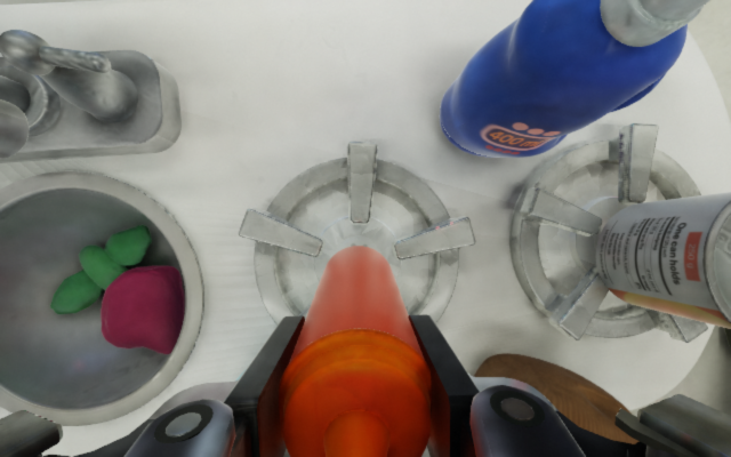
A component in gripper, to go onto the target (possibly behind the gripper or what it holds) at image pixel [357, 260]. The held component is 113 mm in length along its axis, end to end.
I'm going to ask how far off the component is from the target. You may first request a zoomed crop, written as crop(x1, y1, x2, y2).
crop(250, 177, 530, 457)
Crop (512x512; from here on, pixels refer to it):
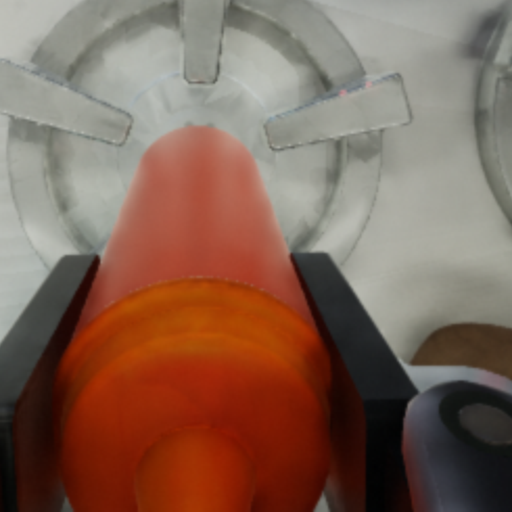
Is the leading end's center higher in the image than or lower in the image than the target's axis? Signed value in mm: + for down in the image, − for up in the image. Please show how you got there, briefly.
Leading end at [197, 186], target at [197, 153]
Gap along the axis ≈ 31.4 mm
Pushed straight on, it lands at [196, 167]
Its miss has a component of 14.7 px down in the image
Scale that way ≈ 2.91 px/mm
Offset = 14.7 / 2.91 = 5.1 mm
=> 5.1
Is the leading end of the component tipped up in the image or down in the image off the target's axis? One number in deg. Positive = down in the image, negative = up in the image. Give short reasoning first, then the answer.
Leading end at [197, 186]
50 mm back along its center line: [196, 271]
If it were straight, that would be at [200, 241]
The difference has a component of 29.9 px down in the image
At about 5.37 px/mm, that's 29.9 / 5.37 = 5.6 mm
Its rear end leans asin(5.6 / 50) = 6° that way, so its leading end points up in the image
=> -6
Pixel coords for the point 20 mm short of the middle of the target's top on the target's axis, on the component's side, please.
[197, 162]
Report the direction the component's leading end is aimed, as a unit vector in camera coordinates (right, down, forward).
[-0.02, -0.13, 0.99]
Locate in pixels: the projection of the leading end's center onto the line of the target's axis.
[198, 168]
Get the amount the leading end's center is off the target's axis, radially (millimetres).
5.1 mm
